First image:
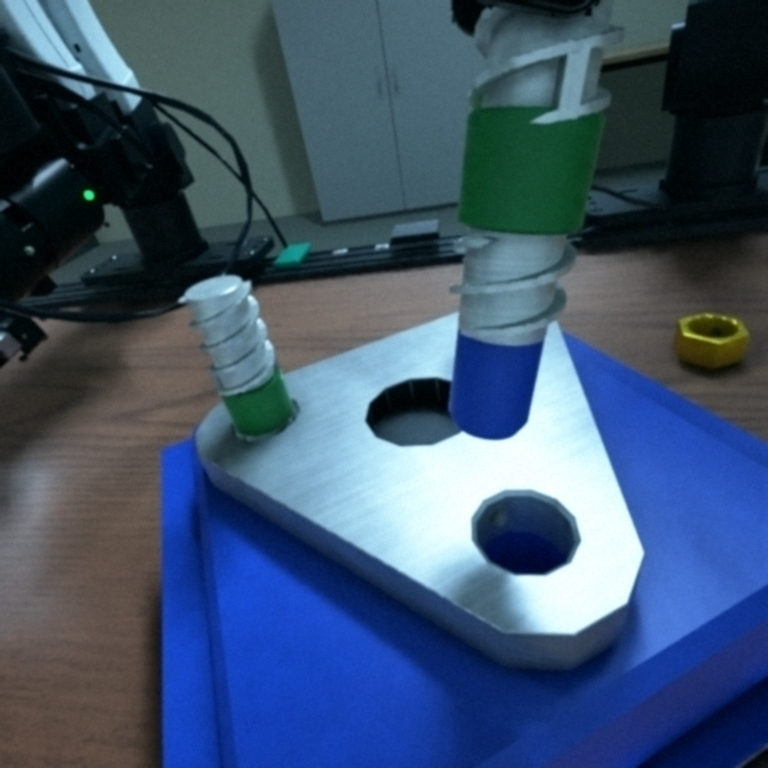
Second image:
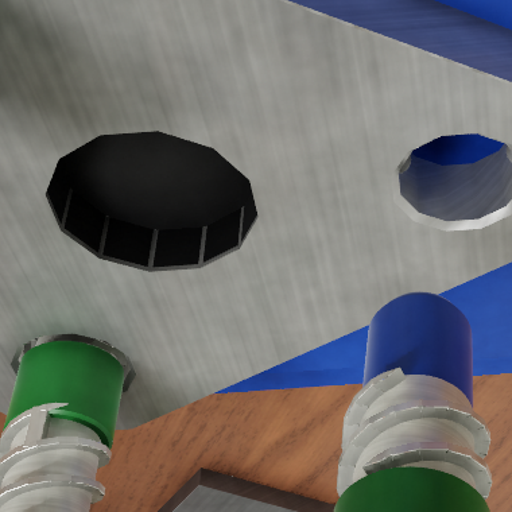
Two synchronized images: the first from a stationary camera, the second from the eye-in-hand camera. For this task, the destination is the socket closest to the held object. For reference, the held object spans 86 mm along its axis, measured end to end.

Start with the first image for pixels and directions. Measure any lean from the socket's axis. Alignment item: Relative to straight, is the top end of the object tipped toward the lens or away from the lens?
The top end is tipped 10.5° away from the lens.
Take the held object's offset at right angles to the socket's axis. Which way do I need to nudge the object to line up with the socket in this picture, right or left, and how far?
Right, 7.1 mm
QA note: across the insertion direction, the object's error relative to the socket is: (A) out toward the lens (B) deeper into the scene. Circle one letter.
B
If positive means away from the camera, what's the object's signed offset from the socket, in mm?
+5.1 mm
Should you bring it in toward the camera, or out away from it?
In toward the camera
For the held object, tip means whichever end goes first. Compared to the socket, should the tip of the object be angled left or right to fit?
Right.
